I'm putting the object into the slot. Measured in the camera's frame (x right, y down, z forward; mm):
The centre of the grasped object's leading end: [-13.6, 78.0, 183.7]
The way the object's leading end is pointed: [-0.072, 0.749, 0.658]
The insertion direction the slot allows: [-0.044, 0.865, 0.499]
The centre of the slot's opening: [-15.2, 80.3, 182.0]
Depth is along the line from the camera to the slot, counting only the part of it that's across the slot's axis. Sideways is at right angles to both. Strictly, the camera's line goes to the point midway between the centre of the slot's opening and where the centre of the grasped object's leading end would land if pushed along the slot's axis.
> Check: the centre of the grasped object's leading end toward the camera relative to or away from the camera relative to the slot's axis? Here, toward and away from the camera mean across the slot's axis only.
Away
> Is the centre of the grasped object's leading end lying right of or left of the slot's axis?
Right
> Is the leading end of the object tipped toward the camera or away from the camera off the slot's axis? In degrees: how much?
Away, 11.4 deg
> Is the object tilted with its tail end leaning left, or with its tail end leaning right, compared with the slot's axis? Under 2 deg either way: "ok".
ok
